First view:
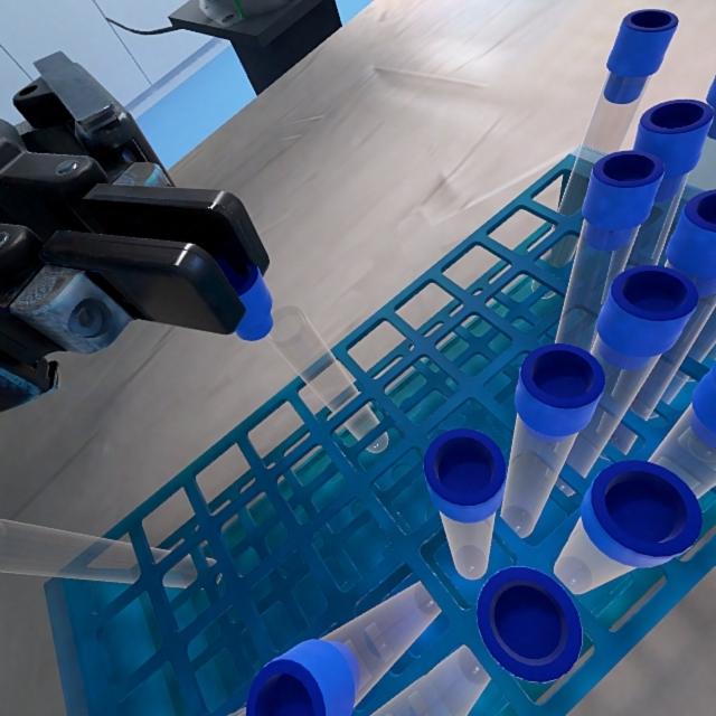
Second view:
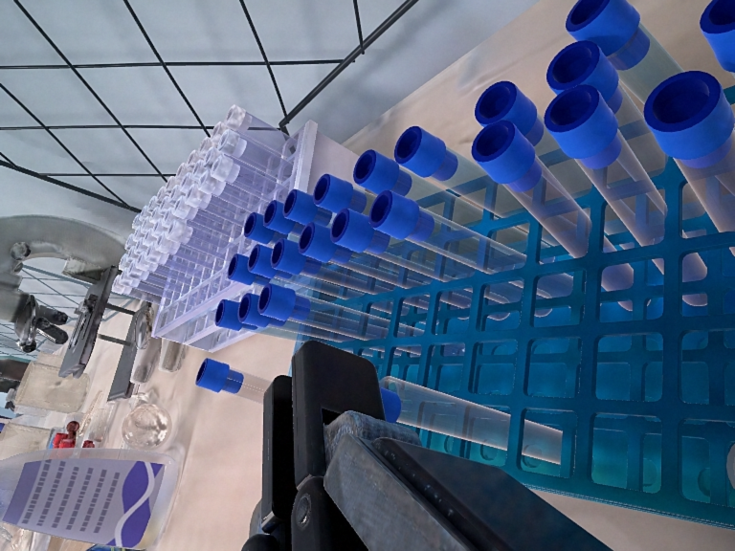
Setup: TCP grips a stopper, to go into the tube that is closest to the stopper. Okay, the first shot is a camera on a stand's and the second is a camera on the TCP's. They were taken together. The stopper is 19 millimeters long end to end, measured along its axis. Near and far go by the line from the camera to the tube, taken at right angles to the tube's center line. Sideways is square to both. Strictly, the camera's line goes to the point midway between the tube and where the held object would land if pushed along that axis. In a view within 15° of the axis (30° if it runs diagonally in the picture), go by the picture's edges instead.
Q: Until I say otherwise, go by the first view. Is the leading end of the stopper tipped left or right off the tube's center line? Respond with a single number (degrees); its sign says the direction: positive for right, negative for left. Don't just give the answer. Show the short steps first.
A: Leading end at [255, 326]
10 mm back along its center line: [242, 302]
If it were straight, that would be at [234, 304]
The difference has a component of 7.2 px right
At about 4.28 px/mm, that's 7.2 / 4.28 = 1.7 mm
Its rear end leans asin(1.7 / 10) = 10° that way, so its leading end points left
Answer: -10
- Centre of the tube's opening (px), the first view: [284, 324]
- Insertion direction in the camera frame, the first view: [0.29, 0.47, 0.83]
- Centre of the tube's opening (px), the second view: [385, 396]
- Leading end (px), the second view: [391, 411]
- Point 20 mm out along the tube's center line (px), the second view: [328, 380]
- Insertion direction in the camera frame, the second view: [0.77, 0.34, 0.54]
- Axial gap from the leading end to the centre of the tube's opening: 1.7 mm
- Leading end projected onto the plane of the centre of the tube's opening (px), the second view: [396, 412]
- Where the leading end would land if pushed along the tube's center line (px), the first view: [258, 330]
